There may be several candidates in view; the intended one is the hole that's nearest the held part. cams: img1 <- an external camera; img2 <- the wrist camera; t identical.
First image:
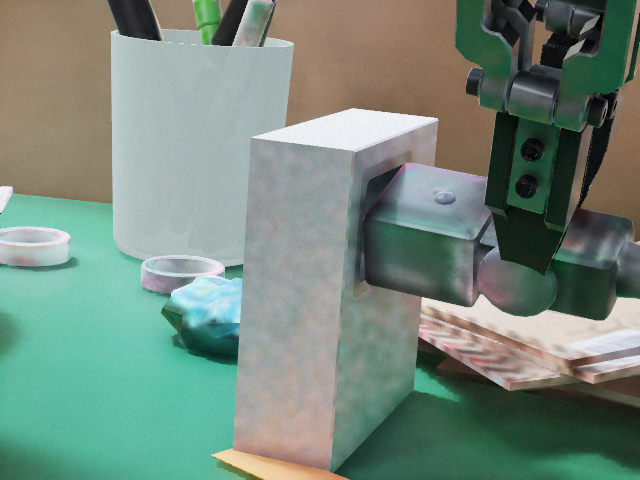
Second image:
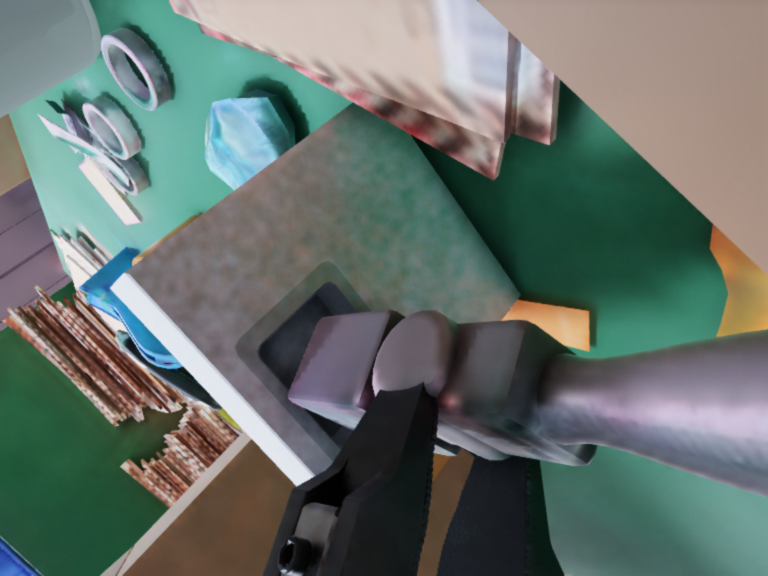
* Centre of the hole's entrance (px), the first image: (383, 221)
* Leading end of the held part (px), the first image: (383, 221)
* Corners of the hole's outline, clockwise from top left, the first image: (367, 180), (407, 162), (398, 256), (358, 284)
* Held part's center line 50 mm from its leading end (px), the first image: (558, 258)
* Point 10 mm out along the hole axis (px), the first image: (417, 225)
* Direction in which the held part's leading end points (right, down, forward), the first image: [-0.91, -0.20, 0.37]
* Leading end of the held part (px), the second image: (348, 380)
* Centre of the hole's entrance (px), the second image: (337, 365)
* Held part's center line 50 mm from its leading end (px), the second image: (490, 388)
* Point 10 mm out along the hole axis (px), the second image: (356, 365)
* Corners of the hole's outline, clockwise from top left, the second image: (253, 351), (330, 277), (410, 377), (345, 455)
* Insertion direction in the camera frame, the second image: [-0.53, 0.12, 0.84]
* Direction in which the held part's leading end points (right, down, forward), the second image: [-0.60, 0.10, 0.80]
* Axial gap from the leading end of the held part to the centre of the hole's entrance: 1.3 mm
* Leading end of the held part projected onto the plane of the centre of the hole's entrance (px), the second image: (346, 380)
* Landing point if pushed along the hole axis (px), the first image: (379, 220)

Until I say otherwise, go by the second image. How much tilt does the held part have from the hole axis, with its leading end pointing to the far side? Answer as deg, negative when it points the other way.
-5

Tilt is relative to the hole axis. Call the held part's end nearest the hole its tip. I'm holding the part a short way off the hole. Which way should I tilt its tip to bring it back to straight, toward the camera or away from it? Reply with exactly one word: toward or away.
away

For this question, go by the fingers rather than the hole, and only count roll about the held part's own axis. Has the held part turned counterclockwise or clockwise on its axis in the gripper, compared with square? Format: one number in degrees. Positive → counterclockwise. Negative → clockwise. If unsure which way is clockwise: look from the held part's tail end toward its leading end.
0

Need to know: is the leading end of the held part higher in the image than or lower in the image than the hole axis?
Lower

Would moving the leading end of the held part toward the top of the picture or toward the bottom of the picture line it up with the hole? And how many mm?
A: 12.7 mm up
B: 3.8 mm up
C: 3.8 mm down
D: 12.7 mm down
B

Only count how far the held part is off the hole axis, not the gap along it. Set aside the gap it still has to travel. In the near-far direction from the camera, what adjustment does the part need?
Move it nearer the camera.

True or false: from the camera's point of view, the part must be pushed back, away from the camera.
False

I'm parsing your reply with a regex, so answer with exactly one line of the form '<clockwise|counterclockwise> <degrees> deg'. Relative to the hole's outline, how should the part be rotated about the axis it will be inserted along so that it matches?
clockwise 22 deg

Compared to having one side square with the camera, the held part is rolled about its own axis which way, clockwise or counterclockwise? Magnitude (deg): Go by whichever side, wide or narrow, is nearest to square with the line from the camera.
Clockwise, 20°

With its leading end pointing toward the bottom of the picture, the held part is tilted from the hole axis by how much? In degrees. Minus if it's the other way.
-1
